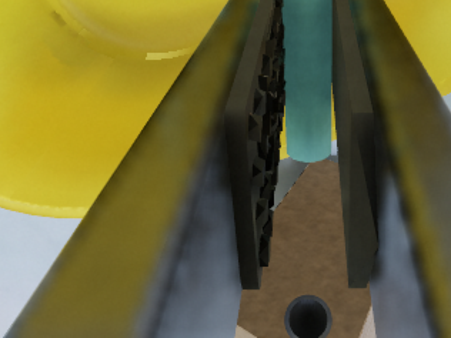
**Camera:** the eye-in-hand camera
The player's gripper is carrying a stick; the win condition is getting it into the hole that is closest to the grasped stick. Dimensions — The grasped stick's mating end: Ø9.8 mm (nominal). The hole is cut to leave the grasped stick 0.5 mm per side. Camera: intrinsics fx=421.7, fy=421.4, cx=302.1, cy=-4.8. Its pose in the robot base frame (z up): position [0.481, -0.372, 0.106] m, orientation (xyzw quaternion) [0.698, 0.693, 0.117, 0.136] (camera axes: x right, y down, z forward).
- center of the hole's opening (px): [308, 318]
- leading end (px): [309, 152]
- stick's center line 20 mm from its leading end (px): [307, 55]
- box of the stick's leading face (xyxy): [286, 142, 331, 163]
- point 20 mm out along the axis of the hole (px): [307, 267]
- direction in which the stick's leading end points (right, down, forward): [0.02, 1.00, 0.09]
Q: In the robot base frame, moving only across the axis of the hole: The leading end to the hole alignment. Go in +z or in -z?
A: -z
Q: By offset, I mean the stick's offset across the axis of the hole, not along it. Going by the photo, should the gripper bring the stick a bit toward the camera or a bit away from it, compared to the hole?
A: A bit away from the camera, 8.7 mm.
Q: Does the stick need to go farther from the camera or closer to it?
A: Farther from the camera, by 8.7 mm.
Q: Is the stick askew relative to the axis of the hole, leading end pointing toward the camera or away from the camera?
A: toward
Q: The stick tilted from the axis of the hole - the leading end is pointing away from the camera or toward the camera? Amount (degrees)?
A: 15° toward
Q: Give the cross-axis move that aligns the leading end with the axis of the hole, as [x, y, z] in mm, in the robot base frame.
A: [0.0, -0.7, -8.7]
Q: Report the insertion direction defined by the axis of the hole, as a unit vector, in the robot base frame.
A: [1.00, 0.00, 0.00]
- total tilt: 15°
